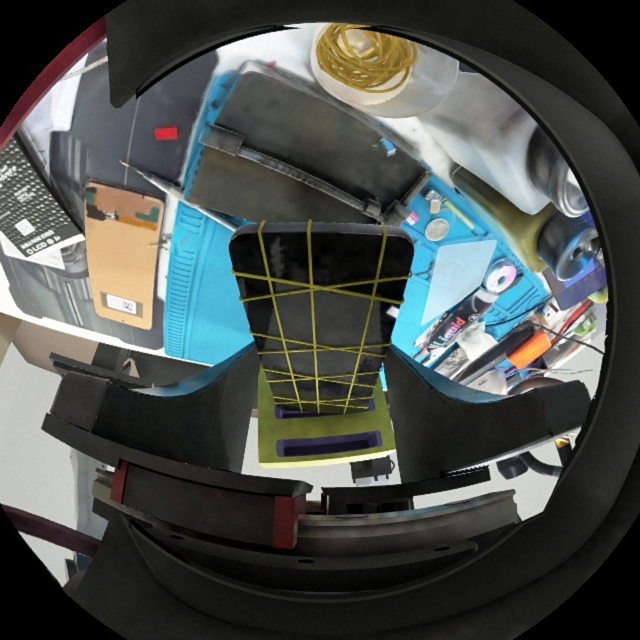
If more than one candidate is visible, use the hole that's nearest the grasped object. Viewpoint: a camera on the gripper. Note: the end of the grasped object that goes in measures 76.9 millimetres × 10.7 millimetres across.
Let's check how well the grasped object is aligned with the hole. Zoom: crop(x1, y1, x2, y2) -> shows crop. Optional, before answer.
crop(190, 200, 470, 480)
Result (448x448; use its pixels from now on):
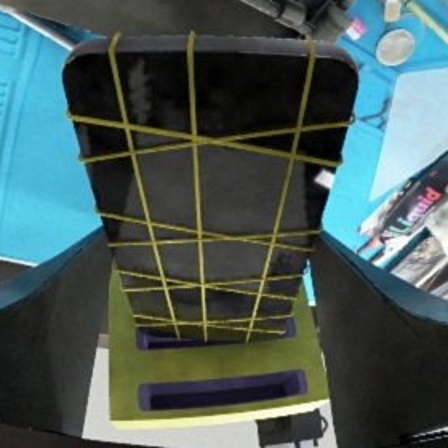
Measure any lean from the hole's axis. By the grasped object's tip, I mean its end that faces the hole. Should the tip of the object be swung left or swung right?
It should be swung left.
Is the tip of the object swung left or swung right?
It's swung right.
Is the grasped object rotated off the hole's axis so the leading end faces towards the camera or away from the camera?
Towards
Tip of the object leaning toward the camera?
Yes
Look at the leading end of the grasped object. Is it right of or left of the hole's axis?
Left
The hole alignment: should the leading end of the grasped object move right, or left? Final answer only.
Right
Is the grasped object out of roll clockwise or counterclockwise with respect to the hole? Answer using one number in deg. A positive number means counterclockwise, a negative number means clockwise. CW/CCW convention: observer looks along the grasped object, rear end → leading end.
-9
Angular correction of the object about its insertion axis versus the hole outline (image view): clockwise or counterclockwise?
counterclockwise
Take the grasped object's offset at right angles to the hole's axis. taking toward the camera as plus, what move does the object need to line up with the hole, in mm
-3 mm
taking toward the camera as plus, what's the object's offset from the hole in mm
+3 mm
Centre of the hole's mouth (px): (217, 332)
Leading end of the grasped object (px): (210, 334)
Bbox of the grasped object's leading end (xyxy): [152, 324, 269, 343]
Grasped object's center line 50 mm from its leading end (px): (210, 289)
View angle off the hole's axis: 21 degrees
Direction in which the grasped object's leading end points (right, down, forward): [0.01, 0.68, 0.73]
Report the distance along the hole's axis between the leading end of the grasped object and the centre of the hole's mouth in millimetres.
Hard to tell from this far: probably 0 to 14 mm. A closer look would settle it.
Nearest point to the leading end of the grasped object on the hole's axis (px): (218, 331)
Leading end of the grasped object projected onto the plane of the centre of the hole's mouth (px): (210, 335)
